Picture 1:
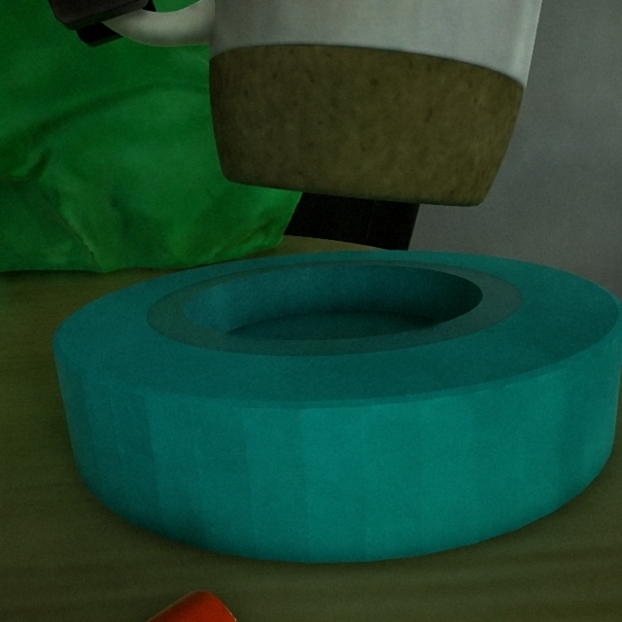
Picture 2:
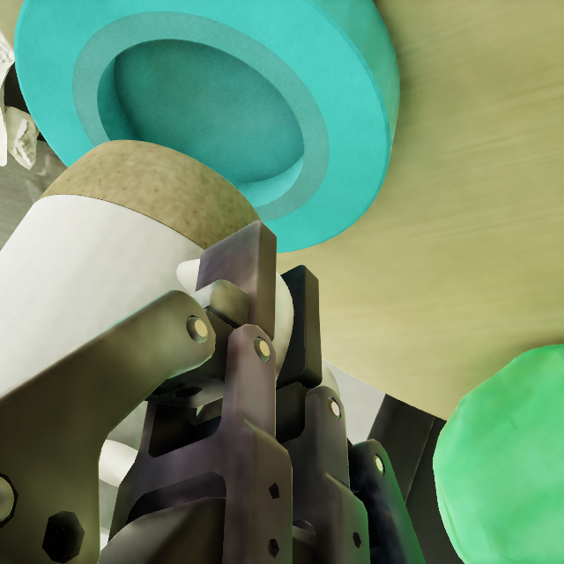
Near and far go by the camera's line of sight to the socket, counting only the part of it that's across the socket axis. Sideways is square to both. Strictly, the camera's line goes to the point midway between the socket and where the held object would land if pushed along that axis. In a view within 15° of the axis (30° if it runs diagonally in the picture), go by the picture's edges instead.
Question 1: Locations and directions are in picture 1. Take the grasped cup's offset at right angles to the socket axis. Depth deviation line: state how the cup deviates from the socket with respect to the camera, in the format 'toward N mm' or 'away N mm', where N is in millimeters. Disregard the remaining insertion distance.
away 10 mm

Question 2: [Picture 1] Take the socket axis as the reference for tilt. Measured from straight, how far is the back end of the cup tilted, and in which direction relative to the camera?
2°, away from the camera

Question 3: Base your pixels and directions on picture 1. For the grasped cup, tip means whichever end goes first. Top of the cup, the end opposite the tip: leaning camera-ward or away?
Away

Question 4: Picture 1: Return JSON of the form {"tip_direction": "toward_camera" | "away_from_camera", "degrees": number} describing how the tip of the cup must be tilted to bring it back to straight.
{"tip_direction": "away_from_camera", "degrees": 2}

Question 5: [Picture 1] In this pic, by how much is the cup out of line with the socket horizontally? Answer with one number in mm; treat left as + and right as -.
-7 mm

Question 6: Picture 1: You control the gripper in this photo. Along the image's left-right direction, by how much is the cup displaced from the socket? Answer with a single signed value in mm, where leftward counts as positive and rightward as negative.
-7 mm

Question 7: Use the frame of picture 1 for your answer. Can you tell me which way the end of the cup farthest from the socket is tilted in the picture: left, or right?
Right

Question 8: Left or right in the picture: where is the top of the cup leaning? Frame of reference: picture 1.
Right

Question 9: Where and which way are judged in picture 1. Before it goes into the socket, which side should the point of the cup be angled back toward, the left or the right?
It should be angled back toward the right.
